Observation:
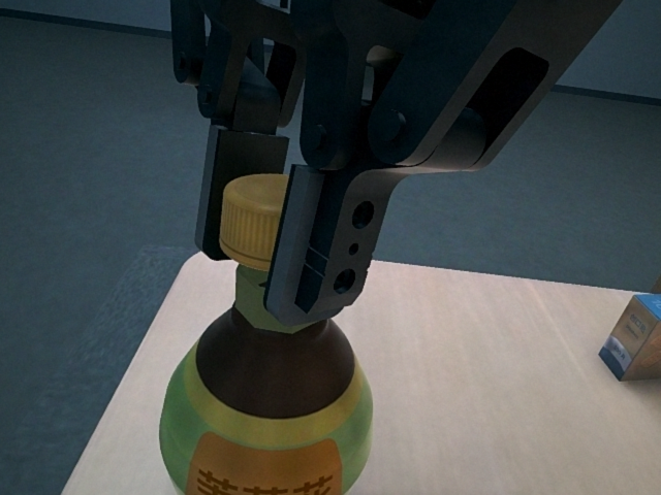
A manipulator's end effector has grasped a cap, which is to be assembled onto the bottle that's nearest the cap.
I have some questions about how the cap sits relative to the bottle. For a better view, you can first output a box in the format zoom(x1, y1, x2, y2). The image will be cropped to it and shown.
zoom(190, 150, 370, 330)
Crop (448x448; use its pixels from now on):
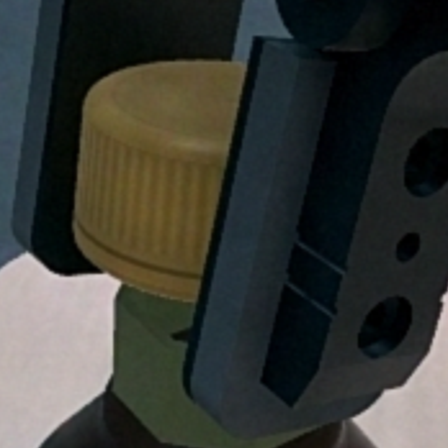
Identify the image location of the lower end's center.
(222, 240)
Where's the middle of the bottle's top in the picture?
(234, 289)
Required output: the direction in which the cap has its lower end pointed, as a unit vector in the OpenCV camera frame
[-0.12, 0.90, 0.42]
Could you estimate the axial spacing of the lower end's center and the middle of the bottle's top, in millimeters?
5 mm
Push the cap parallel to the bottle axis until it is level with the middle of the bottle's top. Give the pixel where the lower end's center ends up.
(219, 279)
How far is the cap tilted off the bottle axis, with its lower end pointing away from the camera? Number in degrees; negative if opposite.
-7
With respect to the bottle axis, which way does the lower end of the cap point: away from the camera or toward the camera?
toward
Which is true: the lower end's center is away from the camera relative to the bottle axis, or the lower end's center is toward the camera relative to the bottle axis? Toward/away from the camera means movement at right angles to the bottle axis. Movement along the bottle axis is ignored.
away
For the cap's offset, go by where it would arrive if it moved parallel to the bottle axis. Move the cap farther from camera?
No
